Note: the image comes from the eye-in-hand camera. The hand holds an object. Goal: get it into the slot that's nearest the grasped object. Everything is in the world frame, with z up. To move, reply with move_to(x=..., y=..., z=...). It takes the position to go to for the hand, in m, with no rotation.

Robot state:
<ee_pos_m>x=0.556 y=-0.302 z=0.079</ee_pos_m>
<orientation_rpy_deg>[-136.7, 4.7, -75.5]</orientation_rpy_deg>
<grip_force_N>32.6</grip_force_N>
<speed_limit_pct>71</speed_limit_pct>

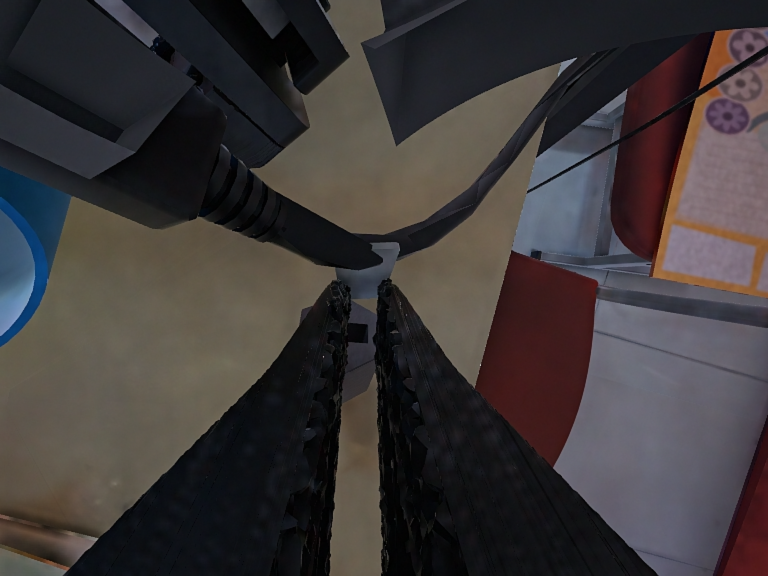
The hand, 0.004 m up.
move_to(x=0.556, y=-0.302, z=0.083)
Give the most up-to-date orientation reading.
[-136.7, 4.7, -75.5]
